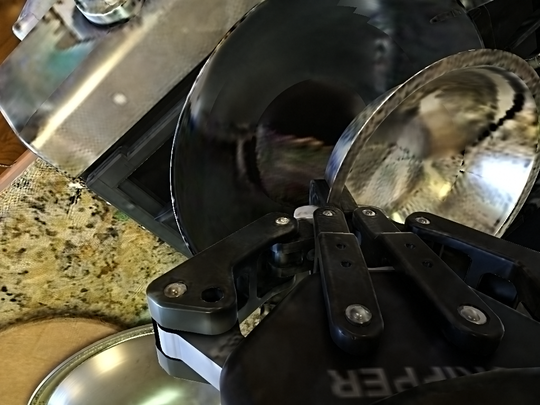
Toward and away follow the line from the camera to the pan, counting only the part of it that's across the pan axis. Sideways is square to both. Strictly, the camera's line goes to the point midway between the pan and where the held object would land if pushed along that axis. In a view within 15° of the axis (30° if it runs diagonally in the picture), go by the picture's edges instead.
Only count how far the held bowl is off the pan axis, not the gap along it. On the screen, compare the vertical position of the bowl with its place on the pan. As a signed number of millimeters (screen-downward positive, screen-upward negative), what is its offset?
-17.0 mm

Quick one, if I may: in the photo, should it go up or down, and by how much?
Down, 17.0 mm

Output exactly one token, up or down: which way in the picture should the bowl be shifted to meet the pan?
down

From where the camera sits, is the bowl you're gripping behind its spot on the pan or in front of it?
In front

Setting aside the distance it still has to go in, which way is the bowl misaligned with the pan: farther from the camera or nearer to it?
Nearer

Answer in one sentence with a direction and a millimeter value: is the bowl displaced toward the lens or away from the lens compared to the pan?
It is displaced 14.9 mm toward the lens.
